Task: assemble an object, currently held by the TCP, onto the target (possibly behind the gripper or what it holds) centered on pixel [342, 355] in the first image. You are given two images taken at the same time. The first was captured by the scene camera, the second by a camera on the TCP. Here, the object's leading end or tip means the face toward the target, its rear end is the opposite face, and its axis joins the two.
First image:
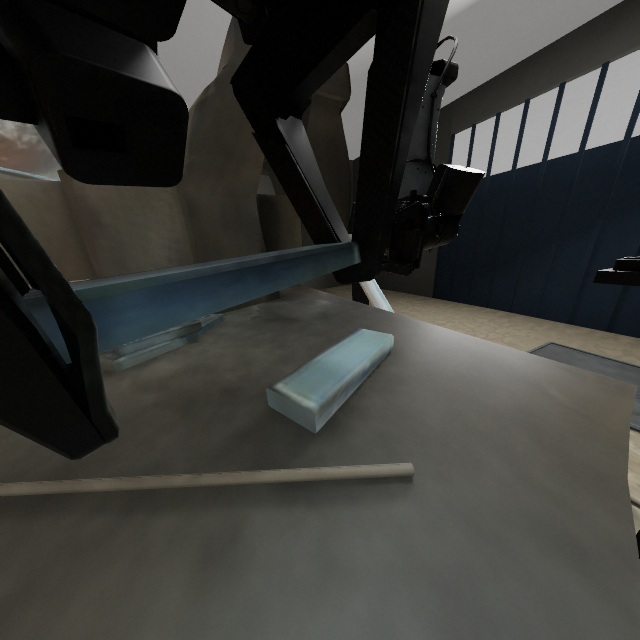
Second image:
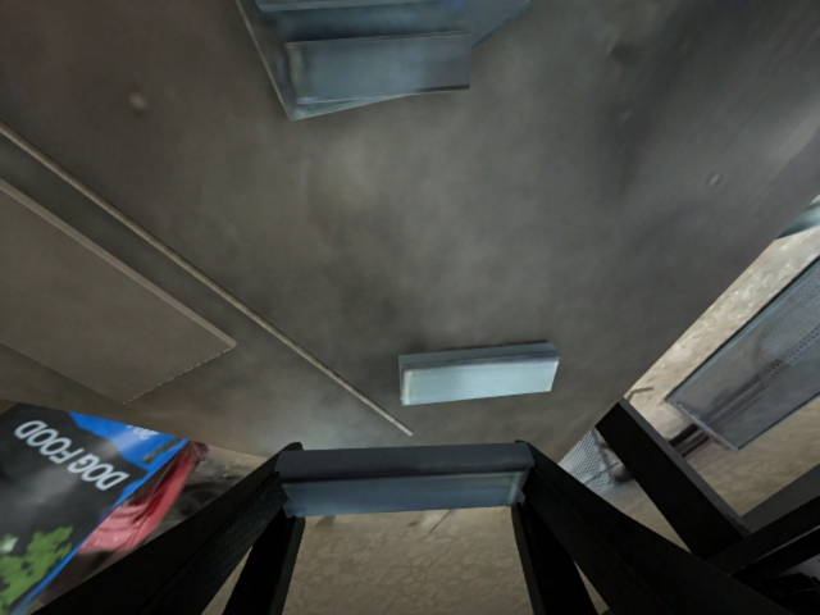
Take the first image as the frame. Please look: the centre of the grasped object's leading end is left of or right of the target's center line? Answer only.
Left
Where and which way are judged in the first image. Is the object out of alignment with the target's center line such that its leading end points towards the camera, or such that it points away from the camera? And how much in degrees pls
Away, 2.9°
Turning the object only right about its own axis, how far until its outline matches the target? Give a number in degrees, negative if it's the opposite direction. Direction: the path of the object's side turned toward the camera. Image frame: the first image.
0.8
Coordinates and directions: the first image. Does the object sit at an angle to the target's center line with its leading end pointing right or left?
Right
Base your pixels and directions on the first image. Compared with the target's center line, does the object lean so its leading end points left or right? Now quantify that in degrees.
Right, 3.3°
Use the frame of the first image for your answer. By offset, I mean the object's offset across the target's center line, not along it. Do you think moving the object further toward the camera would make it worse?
Yes
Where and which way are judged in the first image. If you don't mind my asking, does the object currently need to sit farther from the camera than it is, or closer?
farther
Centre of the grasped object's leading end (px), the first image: (262, 285)
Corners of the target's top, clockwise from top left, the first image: (264, 386), (355, 327), (394, 334), (315, 413)
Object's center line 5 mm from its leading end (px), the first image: (257, 263)
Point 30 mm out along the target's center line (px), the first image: (340, 276)
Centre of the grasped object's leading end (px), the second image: (405, 468)
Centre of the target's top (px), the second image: (480, 380)
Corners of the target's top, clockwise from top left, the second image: (399, 367), (561, 352), (550, 392), (401, 408)
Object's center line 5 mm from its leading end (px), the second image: (406, 486)
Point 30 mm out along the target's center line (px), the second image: (513, 452)
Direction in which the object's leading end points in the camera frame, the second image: [-0.05, -0.48, 0.87]
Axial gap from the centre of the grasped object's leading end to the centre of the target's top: 31.8 mm
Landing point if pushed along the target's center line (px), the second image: (395, 385)
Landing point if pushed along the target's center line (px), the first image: (278, 400)
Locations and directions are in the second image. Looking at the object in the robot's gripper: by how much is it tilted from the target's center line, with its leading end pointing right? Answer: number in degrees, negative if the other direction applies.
4.1
